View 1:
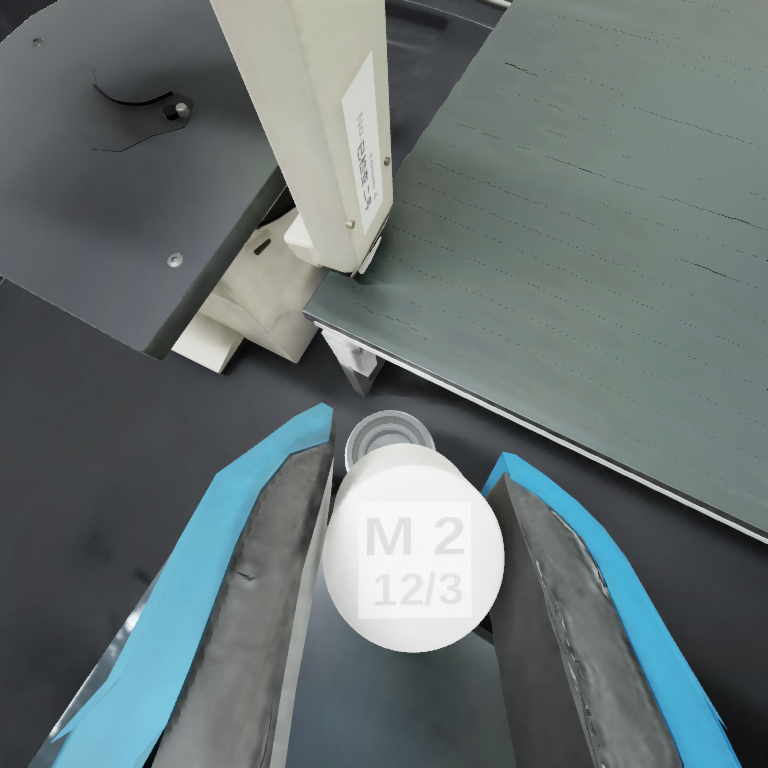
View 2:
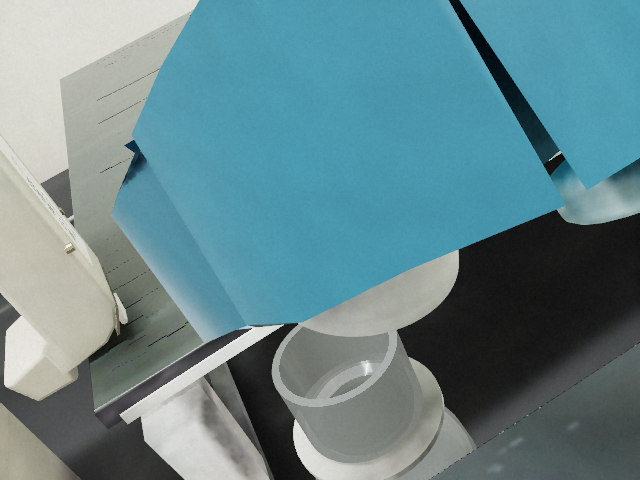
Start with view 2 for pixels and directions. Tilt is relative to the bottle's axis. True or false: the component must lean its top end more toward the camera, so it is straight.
False

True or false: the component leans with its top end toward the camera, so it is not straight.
True

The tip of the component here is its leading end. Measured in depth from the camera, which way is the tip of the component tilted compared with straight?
Away from the camera

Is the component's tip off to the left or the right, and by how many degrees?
The left, 10°

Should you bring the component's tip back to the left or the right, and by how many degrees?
The right, 10°

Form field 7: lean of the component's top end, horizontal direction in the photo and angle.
Right, 10°

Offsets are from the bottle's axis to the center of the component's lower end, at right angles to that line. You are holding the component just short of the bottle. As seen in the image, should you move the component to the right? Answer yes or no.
No

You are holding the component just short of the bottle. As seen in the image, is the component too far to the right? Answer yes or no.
Yes

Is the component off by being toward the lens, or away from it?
Toward the lens, 12.0 mm.

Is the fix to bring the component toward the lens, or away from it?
Away from the lens, 12.0 mm.

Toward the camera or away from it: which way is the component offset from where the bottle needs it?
Toward
